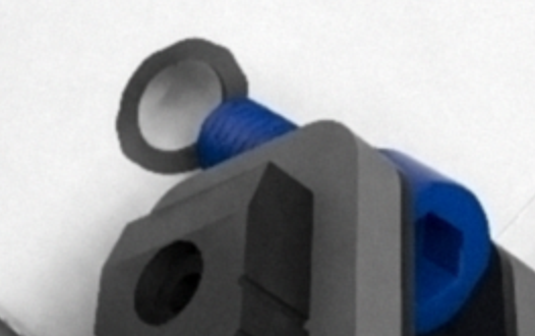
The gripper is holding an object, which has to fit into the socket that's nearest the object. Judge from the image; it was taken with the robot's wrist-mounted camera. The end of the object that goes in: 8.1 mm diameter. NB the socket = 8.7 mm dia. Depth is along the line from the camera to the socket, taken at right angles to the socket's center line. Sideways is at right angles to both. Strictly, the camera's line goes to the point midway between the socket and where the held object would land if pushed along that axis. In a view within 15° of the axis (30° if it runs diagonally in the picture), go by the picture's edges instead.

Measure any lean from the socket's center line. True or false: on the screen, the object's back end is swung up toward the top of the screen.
True
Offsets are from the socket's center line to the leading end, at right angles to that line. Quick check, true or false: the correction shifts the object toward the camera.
True
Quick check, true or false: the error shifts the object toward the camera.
False
